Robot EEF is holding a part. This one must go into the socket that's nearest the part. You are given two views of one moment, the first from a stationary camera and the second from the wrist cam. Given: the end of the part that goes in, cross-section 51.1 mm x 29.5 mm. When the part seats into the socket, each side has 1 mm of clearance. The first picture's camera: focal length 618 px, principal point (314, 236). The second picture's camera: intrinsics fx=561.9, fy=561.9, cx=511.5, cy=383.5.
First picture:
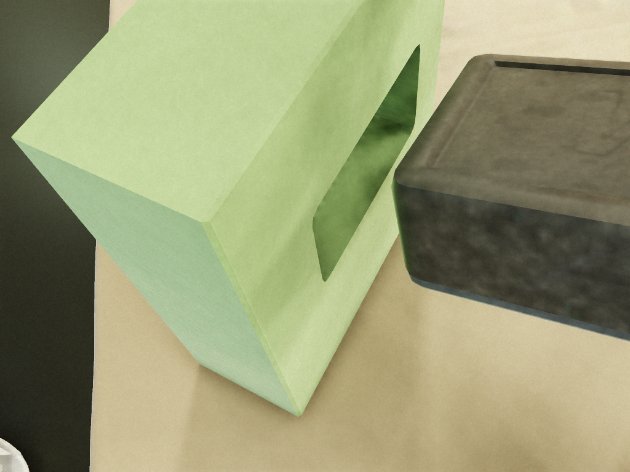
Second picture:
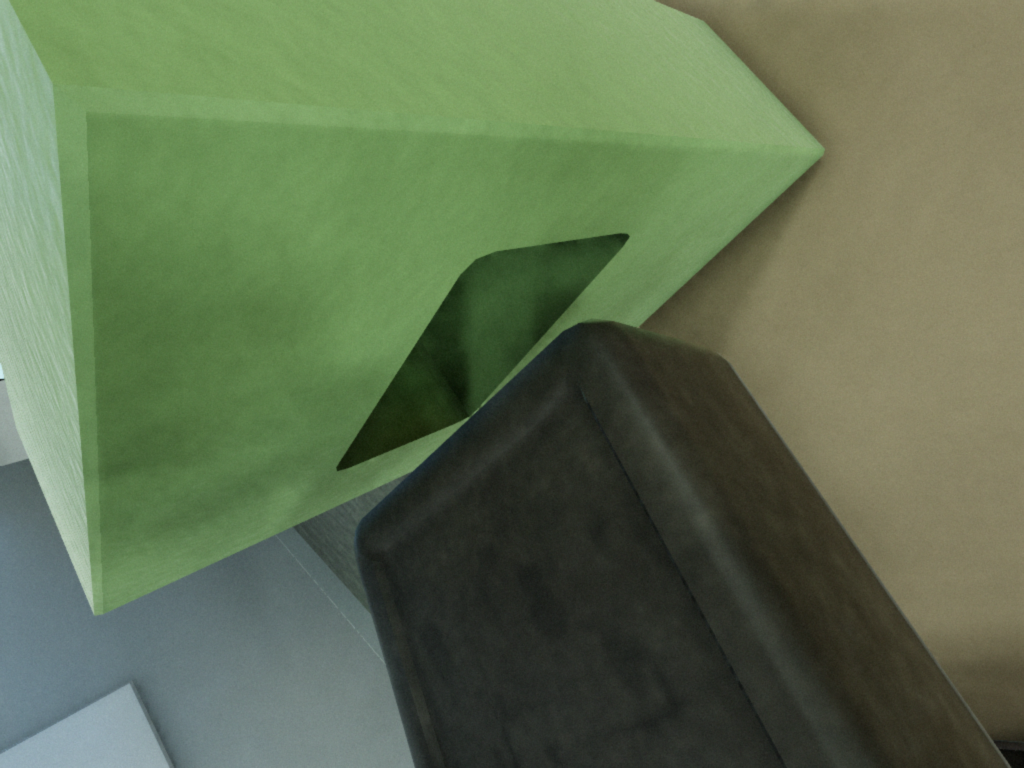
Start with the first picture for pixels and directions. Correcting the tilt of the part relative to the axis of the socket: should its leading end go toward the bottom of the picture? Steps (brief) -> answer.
Leading end at (436, 162)
30 mm back along its center line: (578, 183)
If it were straight, that would be at (570, 210)
The difference has a component of 26.7 px toward the top of the picture
At about 4.96 px/mm, that's 26.7 / 4.96 = 5.4 mm
Its tail end leans asin(5.4 / 30) = 10° that way, so its leading end points toward the bottom of the picture
Answer: No
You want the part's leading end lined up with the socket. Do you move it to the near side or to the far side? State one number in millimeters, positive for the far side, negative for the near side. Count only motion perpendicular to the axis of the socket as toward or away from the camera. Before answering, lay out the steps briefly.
The first picture: leading end at (436, 162), socket at (371, 165)
The second picture: leading end at (521, 434), socket at (470, 363)
Let g be the gap along the axis, d the offset away from the first picture's camera, and s the offset downward in the first picture
s ≈ -5.7 mm
In the first picture it looks 13.5 mm out along the axis: 0.96 g + 0.27 d + 0.01 s = 13.5
In the second picture it looks 0.4 mm across the axis (right is positive): 0.99 d - 0.15 s = 0.4
Solving: g = 14.3 mm, d = -0.5 mm
Answer: 0.5
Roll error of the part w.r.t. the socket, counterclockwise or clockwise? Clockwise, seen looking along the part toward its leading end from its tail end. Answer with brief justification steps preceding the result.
Across its leading end, its midline runs from (431, 108) to (441, 209)
Matched to the socket, that would run from (426, 117) to (446, 200)
So it's rolled about 12° clockwise
Answer: Clockwise
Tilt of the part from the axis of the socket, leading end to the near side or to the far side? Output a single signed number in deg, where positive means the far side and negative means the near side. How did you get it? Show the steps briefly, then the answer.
If it were straight, the part would be seen about 80° from end-on
It's seen about 70° from end-on
Its tail end leans 80 - 70 = 10° to the near side, so its leading end points to the far side
Answer: 10
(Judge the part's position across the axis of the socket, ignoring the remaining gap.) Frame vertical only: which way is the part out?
Toward the top
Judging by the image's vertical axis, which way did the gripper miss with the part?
Up
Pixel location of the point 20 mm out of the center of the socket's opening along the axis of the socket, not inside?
(452, 195)
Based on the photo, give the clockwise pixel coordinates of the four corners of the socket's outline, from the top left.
(421, 38), (414, 127), (323, 286), (310, 218)
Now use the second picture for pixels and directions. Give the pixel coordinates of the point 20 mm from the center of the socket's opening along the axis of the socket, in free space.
(544, 473)
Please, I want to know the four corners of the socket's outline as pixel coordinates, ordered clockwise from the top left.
(473, 254), (637, 230), (469, 417), (330, 475)
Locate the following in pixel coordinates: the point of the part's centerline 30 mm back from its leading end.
(625, 658)
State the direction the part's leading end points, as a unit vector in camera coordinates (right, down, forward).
[-0.39, -0.82, 0.43]
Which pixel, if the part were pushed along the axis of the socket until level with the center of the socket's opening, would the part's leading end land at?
(466, 352)
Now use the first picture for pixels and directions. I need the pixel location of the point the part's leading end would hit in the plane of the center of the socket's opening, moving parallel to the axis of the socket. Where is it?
(379, 141)
